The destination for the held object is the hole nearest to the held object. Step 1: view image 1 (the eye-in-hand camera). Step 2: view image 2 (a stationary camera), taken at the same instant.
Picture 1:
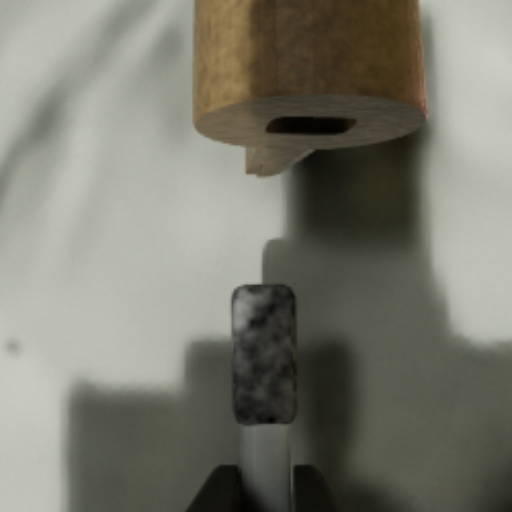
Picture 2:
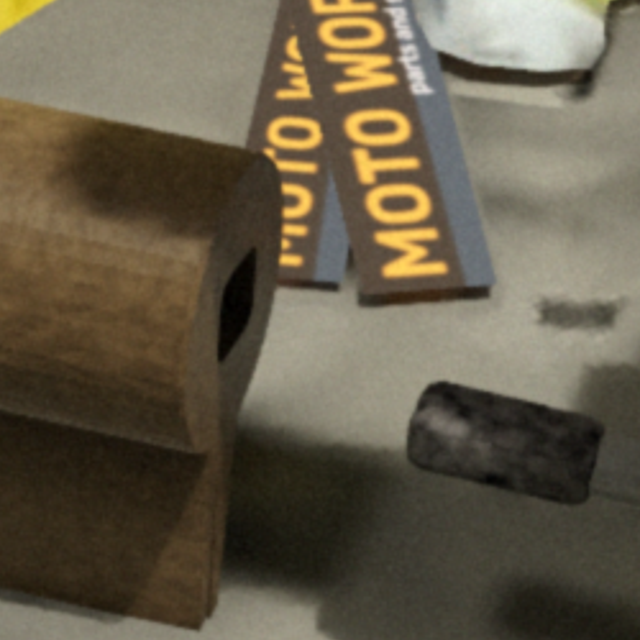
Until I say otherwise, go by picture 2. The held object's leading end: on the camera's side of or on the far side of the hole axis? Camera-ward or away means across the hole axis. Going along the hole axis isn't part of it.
Camera's side
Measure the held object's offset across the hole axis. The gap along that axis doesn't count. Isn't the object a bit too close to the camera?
Yes
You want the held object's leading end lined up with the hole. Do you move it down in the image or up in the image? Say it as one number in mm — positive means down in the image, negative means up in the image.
-8.0
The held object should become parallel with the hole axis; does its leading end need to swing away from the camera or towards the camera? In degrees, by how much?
0°
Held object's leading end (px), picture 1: (262, 284)
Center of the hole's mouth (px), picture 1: (310, 126)
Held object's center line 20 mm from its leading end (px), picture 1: (264, 424)
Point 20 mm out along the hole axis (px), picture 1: (315, 269)
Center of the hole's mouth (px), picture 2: (237, 304)
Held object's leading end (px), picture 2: (413, 420)
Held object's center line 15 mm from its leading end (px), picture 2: (552, 453)
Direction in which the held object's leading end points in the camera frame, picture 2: [-0.97, -0.22, 0.09]
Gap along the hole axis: 21.8 mm
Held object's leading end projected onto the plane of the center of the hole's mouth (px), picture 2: (214, 376)
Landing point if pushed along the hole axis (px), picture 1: (259, 134)
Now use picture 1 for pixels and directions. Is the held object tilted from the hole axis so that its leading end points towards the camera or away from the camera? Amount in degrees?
1° towards
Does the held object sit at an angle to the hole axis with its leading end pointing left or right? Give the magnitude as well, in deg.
1° right
